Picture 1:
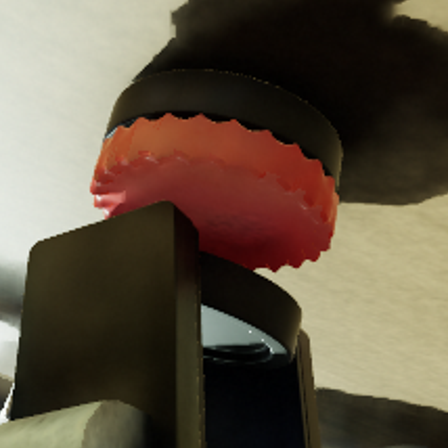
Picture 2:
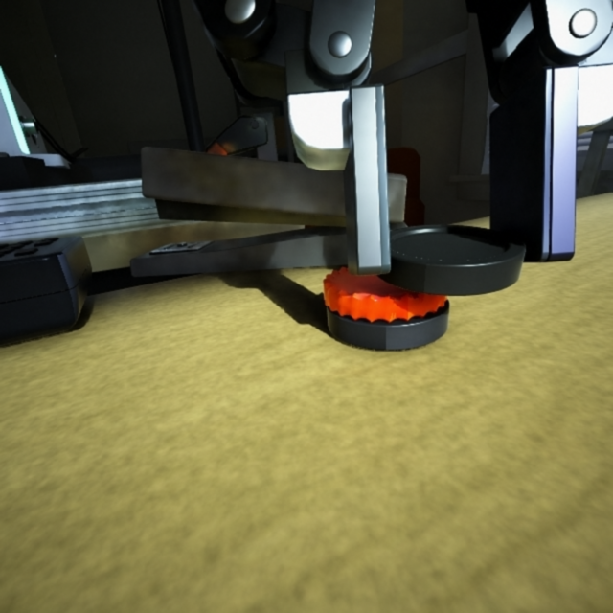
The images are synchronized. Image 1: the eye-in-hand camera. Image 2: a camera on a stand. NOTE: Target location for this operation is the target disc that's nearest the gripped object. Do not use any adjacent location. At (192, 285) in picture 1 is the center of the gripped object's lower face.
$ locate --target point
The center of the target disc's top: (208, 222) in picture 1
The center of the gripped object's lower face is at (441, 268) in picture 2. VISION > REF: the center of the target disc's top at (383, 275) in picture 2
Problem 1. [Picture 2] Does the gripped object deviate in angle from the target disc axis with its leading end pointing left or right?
Left
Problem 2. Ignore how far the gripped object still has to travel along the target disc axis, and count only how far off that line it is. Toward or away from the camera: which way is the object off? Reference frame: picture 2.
Toward the camera
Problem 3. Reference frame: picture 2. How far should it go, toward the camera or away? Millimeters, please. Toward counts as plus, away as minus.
-5 mm
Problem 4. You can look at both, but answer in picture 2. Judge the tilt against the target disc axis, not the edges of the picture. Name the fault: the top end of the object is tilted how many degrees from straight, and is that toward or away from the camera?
4 degrees toward the camera
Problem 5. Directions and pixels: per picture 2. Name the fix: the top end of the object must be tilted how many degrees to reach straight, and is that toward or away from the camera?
4 degrees away from the camera
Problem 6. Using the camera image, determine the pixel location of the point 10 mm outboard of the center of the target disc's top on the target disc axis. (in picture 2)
(382, 238)
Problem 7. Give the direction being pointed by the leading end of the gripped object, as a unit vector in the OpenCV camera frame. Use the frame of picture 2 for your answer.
[0.07, 0.89, 0.44]
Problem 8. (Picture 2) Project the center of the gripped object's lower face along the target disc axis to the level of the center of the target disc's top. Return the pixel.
(440, 281)
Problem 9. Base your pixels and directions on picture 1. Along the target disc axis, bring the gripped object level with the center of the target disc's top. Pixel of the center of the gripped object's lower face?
(197, 263)
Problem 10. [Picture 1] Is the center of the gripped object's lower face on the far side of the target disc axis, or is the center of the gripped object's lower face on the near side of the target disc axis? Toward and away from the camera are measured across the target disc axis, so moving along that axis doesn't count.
Far side
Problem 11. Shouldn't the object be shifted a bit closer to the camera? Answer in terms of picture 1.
Yes
